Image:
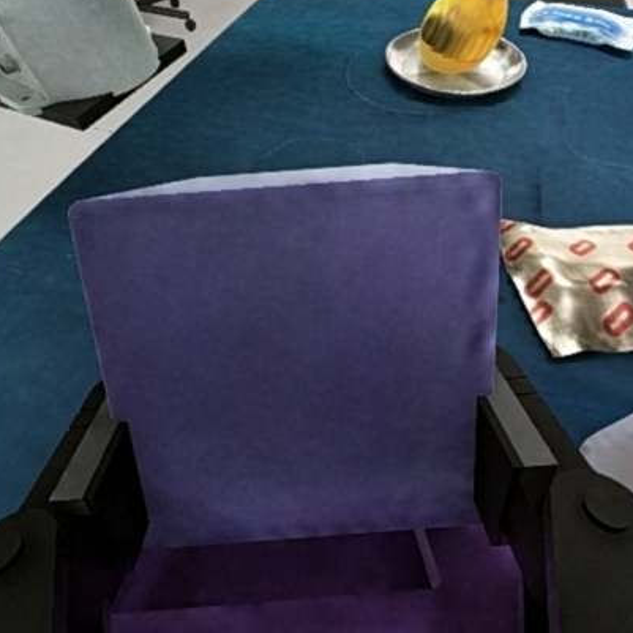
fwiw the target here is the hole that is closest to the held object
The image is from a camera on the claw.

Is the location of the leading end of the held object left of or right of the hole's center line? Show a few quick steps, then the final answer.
Leading end at [309, 421], hole at [274, 468]
Gap along the axis ≈ 13.1 mm
Pushed straight in, it lands at [314, 462]
Its miss has a component of 39.8 px right
Scale that way ≈ 3.44 px/mm
Offset = 39.8 / 3.44 = 11.6 mm
Answer: right
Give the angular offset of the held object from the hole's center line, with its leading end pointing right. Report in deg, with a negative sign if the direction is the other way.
-1
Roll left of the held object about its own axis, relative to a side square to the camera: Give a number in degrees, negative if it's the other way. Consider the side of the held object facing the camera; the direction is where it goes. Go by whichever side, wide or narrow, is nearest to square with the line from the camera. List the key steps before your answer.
Across its leading end, its midline runs from [190, 429] to [430, 413]
Square to the camera, that would run from [188, 433] to [428, 410]
So it's rolled about 2° left
Answer: 2
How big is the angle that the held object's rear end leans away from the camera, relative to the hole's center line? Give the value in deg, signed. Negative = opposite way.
-6
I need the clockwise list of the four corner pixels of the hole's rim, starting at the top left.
[190, 409], [377, 392], [443, 587], [74, 617]
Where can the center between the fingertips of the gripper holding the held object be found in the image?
[304, 365]
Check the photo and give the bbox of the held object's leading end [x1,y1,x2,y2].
[137, 351, 487, 554]
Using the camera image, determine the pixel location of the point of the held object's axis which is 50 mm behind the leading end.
[296, 254]
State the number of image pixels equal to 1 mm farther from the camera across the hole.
2.3
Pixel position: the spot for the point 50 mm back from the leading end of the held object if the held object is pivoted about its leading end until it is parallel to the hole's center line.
[291, 251]
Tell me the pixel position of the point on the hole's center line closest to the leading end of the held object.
[269, 427]
